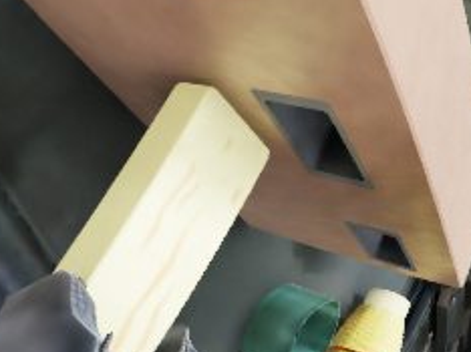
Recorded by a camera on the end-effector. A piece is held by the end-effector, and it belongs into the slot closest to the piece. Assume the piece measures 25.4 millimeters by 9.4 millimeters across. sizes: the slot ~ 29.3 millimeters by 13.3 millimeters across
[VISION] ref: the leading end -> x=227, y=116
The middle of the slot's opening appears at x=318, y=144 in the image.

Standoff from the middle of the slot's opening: 1.5 mm
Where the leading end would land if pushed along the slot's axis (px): x=231, y=110
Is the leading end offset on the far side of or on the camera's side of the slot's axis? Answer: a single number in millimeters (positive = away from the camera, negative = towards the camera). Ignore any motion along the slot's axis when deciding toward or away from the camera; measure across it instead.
3.9
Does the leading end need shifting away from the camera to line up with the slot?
No
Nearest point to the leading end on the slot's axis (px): x=315, y=150
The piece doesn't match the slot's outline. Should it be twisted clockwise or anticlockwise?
clockwise
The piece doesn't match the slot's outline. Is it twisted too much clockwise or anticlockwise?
anticlockwise
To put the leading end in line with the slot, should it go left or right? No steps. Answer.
Right
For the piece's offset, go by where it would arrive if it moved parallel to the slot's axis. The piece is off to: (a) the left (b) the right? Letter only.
a
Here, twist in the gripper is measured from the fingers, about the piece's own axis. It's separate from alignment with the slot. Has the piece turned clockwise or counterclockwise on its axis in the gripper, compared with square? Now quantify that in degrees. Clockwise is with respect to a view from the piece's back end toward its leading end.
Counterclockwise, 8 degrees
